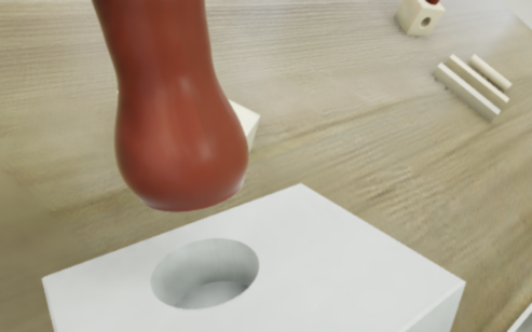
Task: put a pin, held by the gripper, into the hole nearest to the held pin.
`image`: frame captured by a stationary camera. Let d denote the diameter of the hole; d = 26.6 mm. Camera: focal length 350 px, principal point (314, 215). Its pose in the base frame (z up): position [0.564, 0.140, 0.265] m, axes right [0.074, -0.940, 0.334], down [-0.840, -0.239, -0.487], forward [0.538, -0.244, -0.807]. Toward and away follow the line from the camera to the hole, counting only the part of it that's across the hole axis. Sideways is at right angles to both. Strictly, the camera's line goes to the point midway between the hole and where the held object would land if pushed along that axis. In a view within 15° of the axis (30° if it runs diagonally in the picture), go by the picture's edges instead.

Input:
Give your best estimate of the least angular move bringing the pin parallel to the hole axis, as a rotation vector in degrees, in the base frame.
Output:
[1, 0, 0]
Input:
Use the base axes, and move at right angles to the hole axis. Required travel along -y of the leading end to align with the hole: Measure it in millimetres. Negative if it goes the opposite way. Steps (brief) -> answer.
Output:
Move right ≈ -0.9 mm, along [0.40, -0.90, 0.15]
Move farther from the camera ≈ 0.3 mm, along [0.82, 0.27, -0.50]
y: -0.9 × -0.9 + 0.3 × 0.27 = 0.9 mm
So: -0.9
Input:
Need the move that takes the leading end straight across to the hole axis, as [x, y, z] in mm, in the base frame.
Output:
[-0.1, 0.9, -0.3]
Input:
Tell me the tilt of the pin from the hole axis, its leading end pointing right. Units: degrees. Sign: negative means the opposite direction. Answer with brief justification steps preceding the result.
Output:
Leading end at (193, 187)
30 mm back along its center line: (158, 33)
If it were straight, that would be at (161, 33)
The difference has a component of 3.7 px left
At about 6.21 px/mm, that's 3.7 / 6.21 = 0.6 mm
Its tail end leans asin(0.6 / 30) = 1° that way, so its leading end points right
So: 1
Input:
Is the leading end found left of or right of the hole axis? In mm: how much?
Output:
0.9 mm right
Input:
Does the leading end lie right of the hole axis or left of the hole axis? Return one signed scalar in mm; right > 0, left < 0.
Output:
0.9
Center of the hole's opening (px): (206, 269)
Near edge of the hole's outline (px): (214, 306)
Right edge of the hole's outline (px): (257, 257)
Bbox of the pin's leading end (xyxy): [138, 165, 245, 214]
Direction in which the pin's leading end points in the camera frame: [0.02, 0.84, 0.54]
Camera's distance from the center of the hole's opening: 9.4 cm
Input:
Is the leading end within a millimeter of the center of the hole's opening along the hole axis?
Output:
No
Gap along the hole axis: 23.7 mm
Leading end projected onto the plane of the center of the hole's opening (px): (210, 269)
